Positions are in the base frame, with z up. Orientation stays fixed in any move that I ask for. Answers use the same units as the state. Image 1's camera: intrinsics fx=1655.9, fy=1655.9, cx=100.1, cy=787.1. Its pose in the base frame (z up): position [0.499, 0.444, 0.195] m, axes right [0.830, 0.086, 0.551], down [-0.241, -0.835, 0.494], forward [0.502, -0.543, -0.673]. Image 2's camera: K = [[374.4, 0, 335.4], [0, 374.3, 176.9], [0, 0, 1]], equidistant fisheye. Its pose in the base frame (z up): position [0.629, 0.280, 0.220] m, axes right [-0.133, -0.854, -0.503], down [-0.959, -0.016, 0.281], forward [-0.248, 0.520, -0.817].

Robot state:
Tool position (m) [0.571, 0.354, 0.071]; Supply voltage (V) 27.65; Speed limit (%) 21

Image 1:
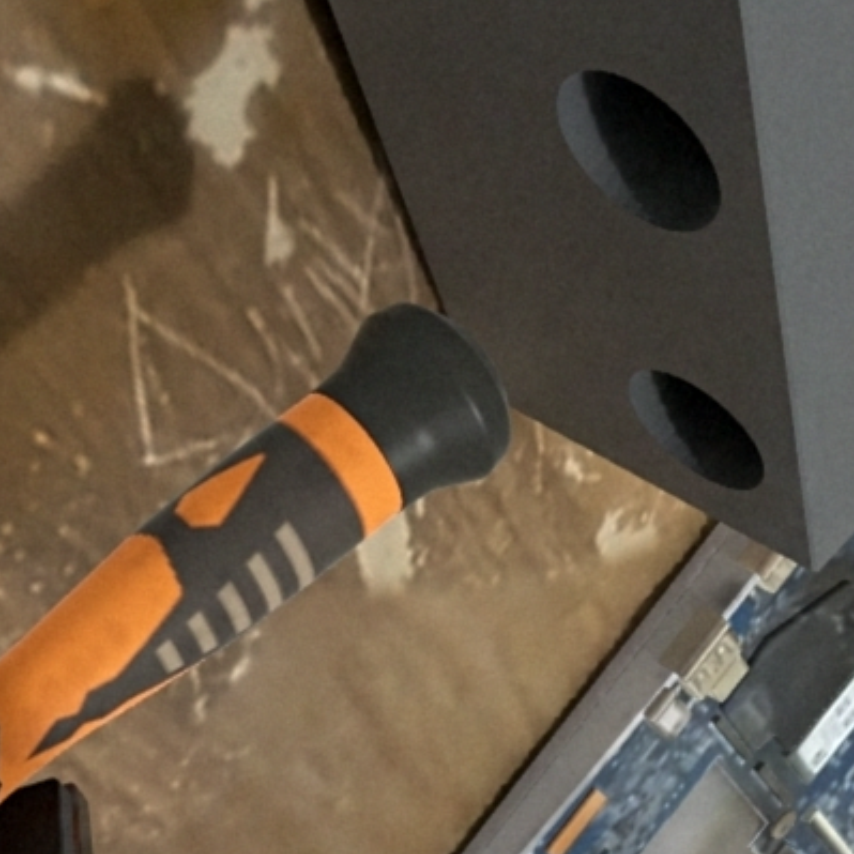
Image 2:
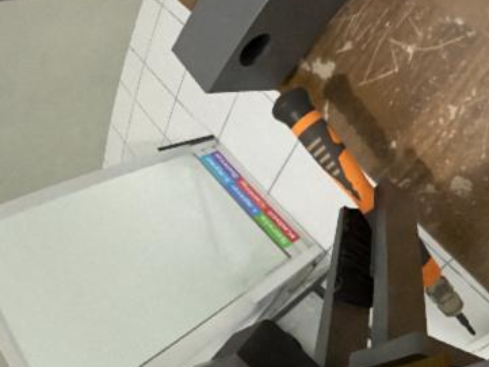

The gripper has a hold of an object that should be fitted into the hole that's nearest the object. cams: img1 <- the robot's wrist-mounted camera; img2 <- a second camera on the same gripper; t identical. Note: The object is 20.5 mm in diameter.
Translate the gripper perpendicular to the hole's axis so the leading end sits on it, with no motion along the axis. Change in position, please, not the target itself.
[0.002, -0.002, -0.006]
